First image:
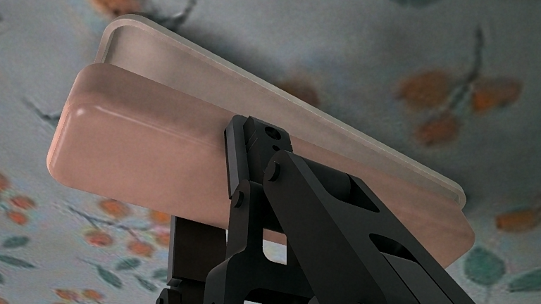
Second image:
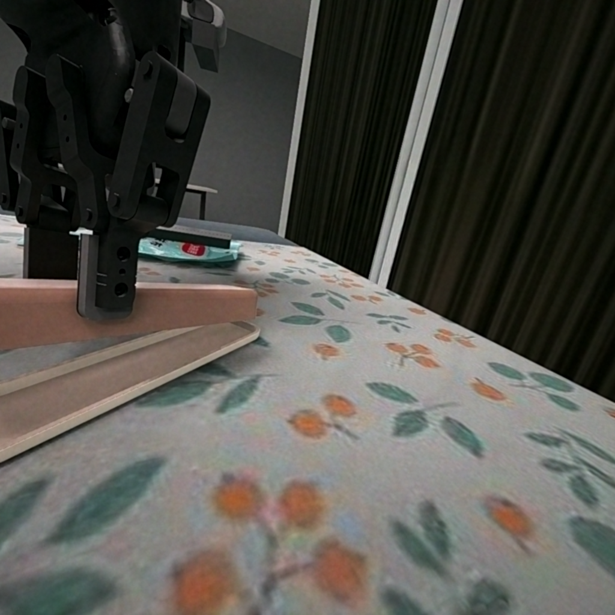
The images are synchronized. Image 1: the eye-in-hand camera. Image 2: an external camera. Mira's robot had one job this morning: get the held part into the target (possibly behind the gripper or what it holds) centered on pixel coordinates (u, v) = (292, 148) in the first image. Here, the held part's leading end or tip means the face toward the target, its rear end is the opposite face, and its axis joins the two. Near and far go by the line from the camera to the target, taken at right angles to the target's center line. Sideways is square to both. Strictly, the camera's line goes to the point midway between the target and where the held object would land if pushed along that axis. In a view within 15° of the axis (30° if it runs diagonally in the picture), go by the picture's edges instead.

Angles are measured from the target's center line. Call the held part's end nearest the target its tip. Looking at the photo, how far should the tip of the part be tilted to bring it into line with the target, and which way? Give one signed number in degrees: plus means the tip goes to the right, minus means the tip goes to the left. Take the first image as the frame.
13°

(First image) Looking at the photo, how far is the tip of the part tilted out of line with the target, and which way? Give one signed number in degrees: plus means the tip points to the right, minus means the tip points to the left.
-13°

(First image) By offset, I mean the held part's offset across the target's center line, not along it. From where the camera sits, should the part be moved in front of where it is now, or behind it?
behind

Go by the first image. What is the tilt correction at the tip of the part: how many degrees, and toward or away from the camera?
3° toward the camera

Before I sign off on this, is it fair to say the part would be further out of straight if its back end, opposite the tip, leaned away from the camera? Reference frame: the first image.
No

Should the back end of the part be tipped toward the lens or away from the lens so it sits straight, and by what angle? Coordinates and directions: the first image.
Away from the lens, 3°
